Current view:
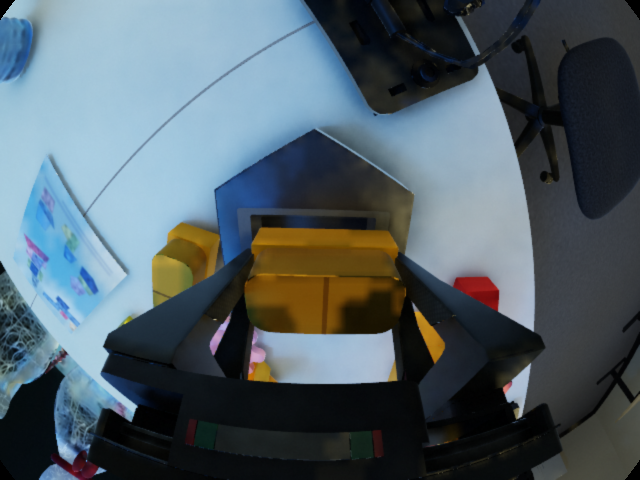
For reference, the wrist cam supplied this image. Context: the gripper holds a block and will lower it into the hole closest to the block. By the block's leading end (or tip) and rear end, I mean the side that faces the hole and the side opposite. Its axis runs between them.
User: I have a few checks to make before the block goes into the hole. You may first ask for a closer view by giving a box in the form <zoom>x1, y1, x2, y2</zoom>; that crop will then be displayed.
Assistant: <zoom>180, 100, 460, 380</zoom>
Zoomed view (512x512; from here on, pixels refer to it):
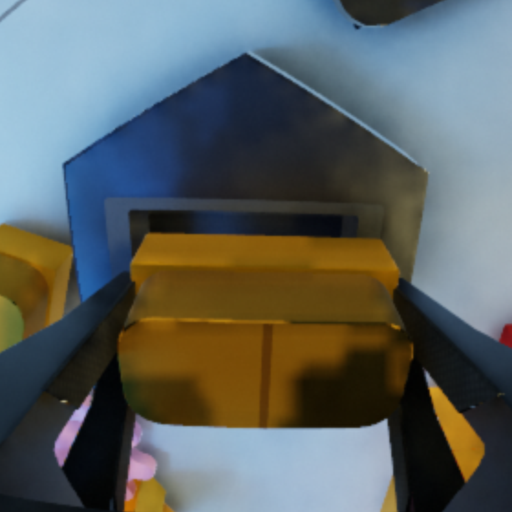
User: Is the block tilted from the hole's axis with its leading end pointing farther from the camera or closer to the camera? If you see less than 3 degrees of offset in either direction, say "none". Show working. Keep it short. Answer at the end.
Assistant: If it were straight, the block would be seen about 29° from end-on
It's seen about 28° from end-on
Its rear end leans 29 - 28 = 1° closer to the camera, so its leading end points farther from the camera
Answer: none
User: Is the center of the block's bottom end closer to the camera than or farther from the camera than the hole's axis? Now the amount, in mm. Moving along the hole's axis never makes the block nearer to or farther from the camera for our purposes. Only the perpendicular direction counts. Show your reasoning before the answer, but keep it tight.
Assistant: Leading end at (262, 287), hole at (241, 264)
Gap along the axis ≈ 7.8 mm
Pushed straight in, it lands at (262, 274)
Its miss has a component of 9.0 px farther from the camera
Scale that way ≈ 3.15 px/mm
Offset = 9.0 / 3.15 = 2.9 mm
Answer: 2.9 mm farther
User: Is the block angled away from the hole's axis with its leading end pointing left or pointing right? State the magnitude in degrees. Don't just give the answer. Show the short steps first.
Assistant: Leading end at (262, 287)
30 mm back along its center line: (264, 353)
If it were straight, that would be at (262, 354)
The difference has a component of 1.8 px right
At about 4.59 px/mm, that's 1.8 / 4.59 = 0.4 mm
Its rear end leans asin(0.4 / 30) = 1° that way, so its leading end points left
Answer: 1 degree left
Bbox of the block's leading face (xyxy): [145, 232, 382, 336]
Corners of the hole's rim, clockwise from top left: (128, 209), (358, 215), (346, 315), (137, 308)
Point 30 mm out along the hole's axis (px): (236, 322)
